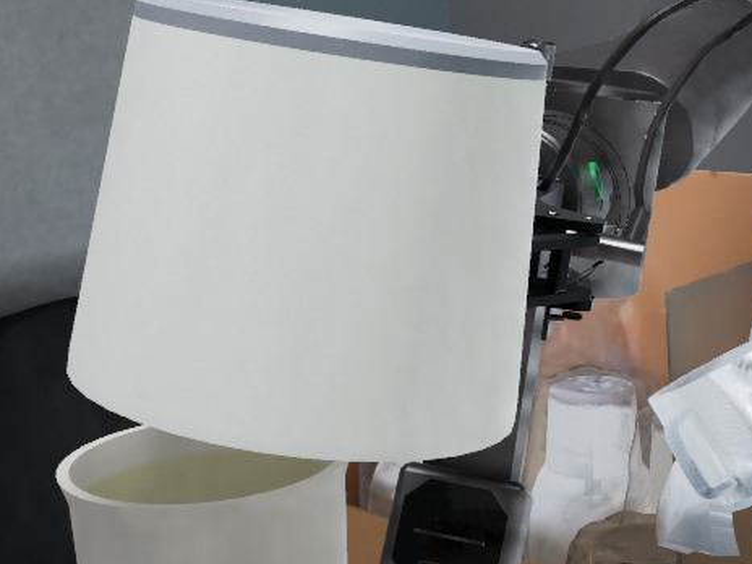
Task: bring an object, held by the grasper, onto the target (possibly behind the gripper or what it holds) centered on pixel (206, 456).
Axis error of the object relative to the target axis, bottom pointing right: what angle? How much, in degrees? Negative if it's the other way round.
-11
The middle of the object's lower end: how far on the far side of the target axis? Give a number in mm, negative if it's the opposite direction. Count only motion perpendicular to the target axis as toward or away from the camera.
-11.5
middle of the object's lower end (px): (295, 387)
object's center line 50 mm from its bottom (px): (329, 146)
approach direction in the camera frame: [0.04, 0.98, 0.21]
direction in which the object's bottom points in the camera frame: [-0.16, 0.97, 0.18]
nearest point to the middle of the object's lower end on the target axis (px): (200, 380)
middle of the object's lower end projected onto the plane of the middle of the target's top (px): (300, 465)
